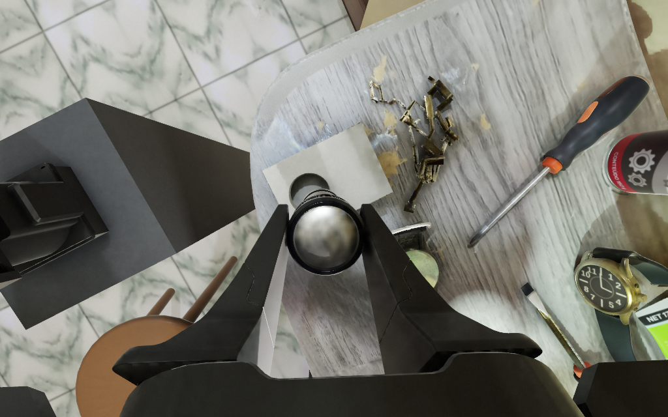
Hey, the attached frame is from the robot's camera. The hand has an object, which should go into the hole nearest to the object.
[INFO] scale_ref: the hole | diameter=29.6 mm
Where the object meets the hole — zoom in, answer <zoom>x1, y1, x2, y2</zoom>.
<zoom>280, 170, 400, 290</zoom>
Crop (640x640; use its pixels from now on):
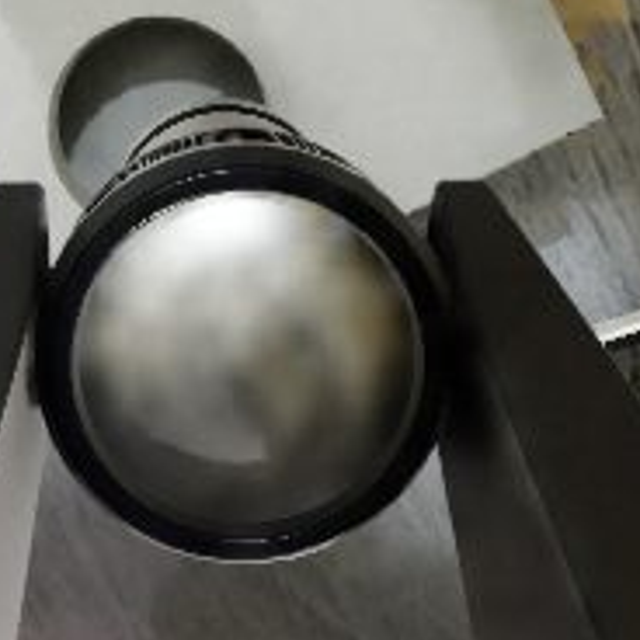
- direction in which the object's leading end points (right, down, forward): [-0.06, -0.11, 0.99]
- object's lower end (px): (222, 202)
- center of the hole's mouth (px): (159, 128)
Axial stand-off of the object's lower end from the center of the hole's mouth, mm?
Hard to tell from nearly end-on: about 0 to 14 mm. A look from the side would settle it.
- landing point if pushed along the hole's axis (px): (222, 200)
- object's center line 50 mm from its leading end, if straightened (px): (229, 252)
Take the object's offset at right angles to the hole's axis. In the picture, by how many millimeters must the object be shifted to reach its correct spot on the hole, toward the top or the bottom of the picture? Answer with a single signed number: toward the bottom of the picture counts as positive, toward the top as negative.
-10 mm
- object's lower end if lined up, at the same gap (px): (159, 129)
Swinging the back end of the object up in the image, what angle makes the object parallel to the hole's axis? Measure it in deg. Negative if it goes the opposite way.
+1
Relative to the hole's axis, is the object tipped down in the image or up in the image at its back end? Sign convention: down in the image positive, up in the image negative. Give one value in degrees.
+1
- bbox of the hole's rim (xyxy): [46, 15, 271, 239]
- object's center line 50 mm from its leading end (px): (231, 257)
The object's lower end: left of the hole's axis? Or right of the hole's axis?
right
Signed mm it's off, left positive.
-8 mm
